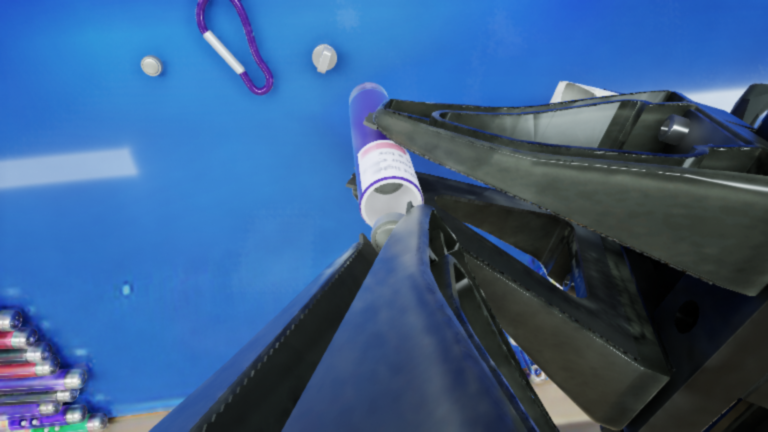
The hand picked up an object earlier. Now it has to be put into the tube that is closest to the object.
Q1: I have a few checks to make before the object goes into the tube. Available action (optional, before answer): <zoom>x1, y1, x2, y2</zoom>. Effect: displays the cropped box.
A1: <zoom>300, 150, 440, 290</zoom>
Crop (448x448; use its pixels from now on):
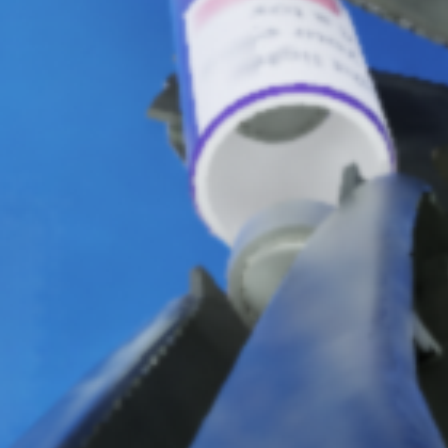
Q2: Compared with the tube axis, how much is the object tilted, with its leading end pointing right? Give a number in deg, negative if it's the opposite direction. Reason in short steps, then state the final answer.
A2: Leading end at (306, 263)
10 mm back along its center line: (289, 356)
If it were straight, that would be at (330, 371)
The difference has a component of 37.1 px left
At about 19.1 px/mm, that's 37.1 / 19.1 = 1.9 mm
Its rear end leans asin(1.9 / 10) = 11° that way, so its leading end points right
Answer: +11
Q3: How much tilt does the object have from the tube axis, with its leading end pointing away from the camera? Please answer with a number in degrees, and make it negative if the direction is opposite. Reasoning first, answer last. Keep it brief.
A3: Leading end at (306, 263)
10 mm back along its center line: (289, 356)
If it were straight, that would be at (330, 371)
The difference has a component of 19.7 px towards the camera
At about 14.85 px/mm, that's 19.7 / 14.85 = 1.3 mm
Its rear end leans asin(1.3 / 10) = 7° that way, so its leading end points away from the camera
Answer: +7
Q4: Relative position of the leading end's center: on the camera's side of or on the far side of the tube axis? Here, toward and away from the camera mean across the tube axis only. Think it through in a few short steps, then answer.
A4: Leading end at (306, 263), tube at (293, 179)
Gap along the axis ≈ 6.5 mm
Pushed straight in, it lands at (292, 204)
Its miss has a component of 24.0 px away from the camera
Scale that way ≈ 13.63 px/mm
Offset = 24.0 / 13.63 = 1.8 mm
Answer: Far side
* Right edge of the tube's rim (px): (379, 159)
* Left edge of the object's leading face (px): (233, 273)
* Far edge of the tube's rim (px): (309, 249)
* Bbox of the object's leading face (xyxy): [231, 195, 381, 327]
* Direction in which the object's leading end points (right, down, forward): [0.11, -0.46, 0.88]
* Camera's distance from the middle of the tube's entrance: 8.8 cm
